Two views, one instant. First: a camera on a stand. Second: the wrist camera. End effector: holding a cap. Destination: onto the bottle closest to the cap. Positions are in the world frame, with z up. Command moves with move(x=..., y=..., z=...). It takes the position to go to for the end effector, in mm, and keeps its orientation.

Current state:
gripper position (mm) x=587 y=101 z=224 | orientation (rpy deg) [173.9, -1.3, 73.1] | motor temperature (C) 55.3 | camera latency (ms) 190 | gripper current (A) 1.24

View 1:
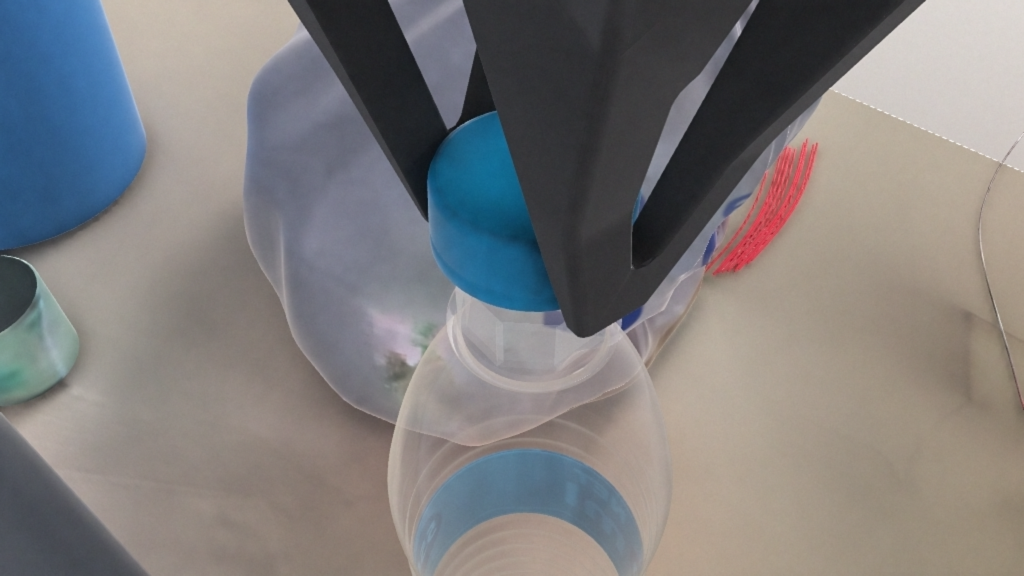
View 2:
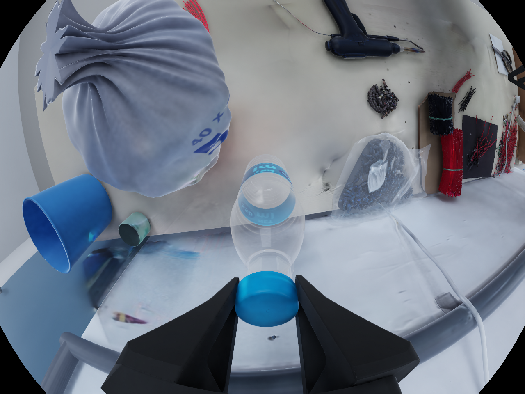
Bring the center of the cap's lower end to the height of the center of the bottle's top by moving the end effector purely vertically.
move(x=587, y=101, z=218)

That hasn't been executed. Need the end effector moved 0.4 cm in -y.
move(x=587, y=97, z=224)
